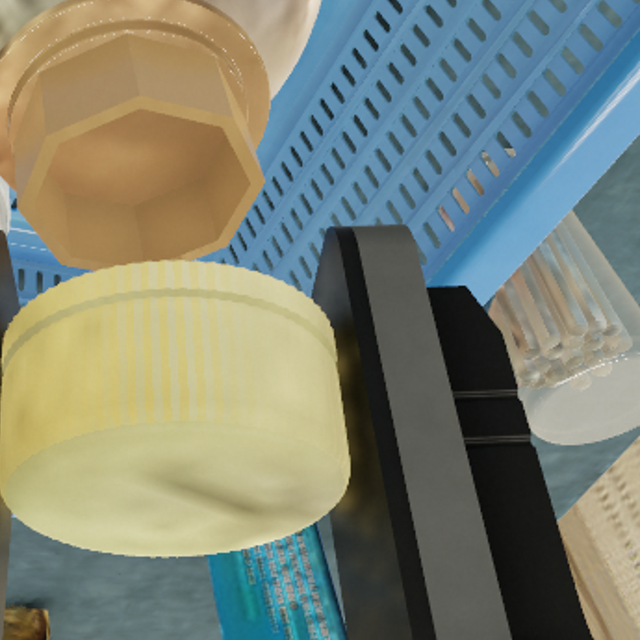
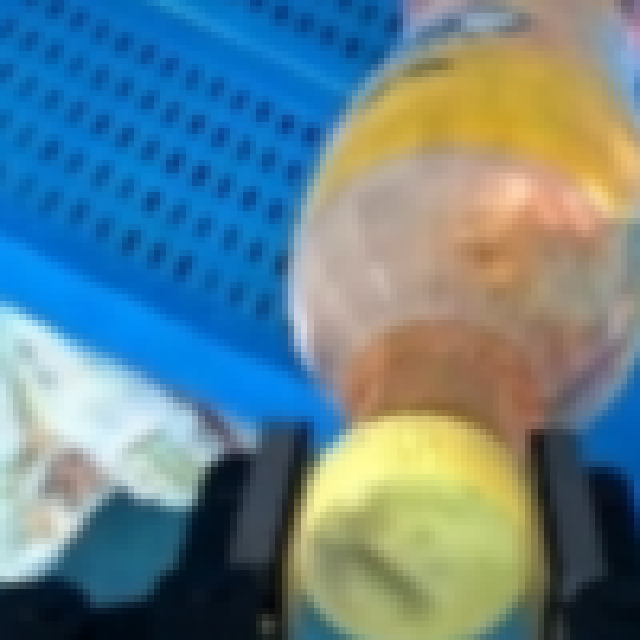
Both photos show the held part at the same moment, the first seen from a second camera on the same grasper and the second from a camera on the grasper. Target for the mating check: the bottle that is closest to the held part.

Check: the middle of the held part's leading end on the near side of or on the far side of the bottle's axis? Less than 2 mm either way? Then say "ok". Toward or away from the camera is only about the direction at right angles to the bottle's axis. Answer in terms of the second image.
near side

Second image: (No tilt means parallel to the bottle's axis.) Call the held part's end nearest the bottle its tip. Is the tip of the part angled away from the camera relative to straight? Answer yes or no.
yes

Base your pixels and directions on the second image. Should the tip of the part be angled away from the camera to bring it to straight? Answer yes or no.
no

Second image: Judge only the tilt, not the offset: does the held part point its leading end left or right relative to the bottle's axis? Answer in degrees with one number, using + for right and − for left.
-6

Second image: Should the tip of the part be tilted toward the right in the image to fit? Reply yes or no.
yes
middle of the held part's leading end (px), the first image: (168, 353)
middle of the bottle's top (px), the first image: (143, 194)
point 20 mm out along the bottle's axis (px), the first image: (174, 351)
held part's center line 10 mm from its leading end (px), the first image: (171, 455)
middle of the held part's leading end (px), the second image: (416, 509)
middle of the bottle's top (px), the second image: (431, 459)
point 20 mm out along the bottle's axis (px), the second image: (412, 549)
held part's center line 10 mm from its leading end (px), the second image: (416, 551)
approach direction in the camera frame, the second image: [0.17, -0.40, 0.90]
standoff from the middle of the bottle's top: 16.8 mm
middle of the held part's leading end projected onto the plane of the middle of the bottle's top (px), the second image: (432, 435)
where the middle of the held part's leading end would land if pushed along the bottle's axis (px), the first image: (144, 226)
